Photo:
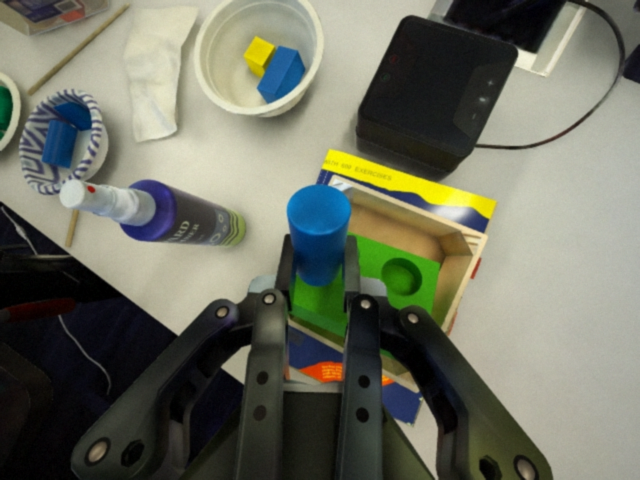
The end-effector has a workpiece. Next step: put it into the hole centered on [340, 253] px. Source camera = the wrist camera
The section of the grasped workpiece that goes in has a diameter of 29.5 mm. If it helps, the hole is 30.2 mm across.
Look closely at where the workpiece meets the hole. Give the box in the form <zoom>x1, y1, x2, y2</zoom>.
<zoom>220, 170, 420, 370</zoom>
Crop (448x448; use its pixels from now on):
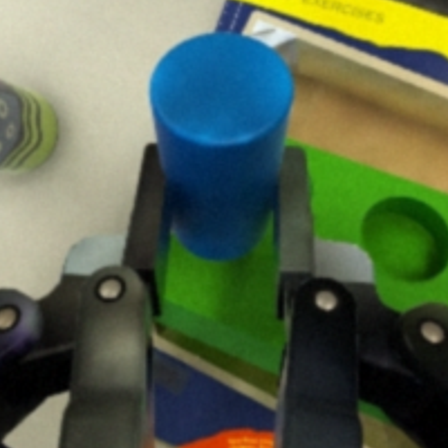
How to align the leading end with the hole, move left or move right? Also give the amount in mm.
15.0 mm right
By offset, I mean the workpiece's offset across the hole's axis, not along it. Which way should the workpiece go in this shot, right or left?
It should go right.
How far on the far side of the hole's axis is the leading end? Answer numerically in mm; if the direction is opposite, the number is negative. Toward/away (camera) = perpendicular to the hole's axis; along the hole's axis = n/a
-22.6
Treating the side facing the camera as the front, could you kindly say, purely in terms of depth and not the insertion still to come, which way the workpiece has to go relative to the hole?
Toward the back
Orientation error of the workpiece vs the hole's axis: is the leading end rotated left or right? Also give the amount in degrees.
0 deg
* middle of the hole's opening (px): (270, 187)
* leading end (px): (220, 214)
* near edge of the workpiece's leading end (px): (215, 262)
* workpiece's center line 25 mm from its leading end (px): (220, 170)
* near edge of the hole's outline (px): (268, 227)
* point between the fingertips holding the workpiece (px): (224, 171)
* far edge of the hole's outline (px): (272, 150)
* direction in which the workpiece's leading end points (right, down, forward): [-0.01, 0.53, 0.85]
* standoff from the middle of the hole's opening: 22.1 mm
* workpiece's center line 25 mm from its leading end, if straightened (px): (219, 171)
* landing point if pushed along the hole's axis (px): (220, 244)
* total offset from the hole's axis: 27.1 mm
